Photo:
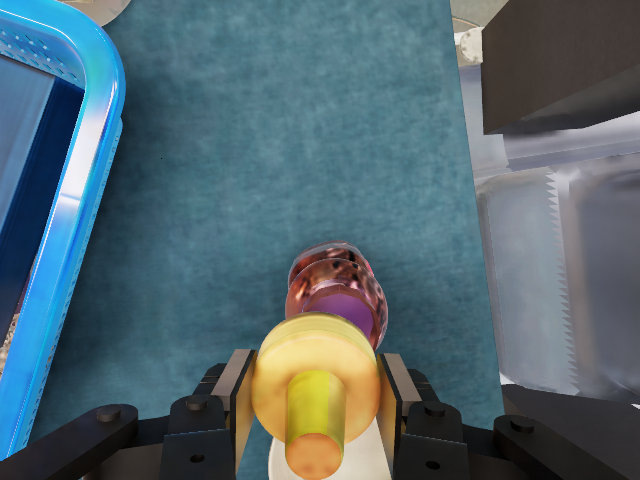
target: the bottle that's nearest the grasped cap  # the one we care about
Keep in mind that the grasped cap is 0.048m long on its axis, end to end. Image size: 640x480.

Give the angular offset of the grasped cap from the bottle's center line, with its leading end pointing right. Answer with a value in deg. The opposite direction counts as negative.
1
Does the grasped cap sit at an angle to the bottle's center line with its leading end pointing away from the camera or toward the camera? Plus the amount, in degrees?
toward, 8°
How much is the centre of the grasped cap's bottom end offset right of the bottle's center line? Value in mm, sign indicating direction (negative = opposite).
-9.4
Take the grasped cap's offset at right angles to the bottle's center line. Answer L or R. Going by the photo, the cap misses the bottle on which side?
L
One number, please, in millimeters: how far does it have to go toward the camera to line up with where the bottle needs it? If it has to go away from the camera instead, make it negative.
+2.1 mm
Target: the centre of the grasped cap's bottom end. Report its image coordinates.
[316, 365]
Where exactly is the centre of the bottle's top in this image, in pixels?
[339, 331]
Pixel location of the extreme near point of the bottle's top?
[336, 290]
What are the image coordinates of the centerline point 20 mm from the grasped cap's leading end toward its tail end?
[315, 396]
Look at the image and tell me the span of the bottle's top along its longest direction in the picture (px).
83 px
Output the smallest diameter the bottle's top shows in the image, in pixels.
80 px
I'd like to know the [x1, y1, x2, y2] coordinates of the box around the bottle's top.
[298, 290, 380, 371]
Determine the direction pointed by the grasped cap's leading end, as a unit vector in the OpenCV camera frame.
[0.01, -0.21, 0.98]
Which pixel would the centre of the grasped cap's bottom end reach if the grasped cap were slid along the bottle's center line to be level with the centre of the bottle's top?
[317, 337]
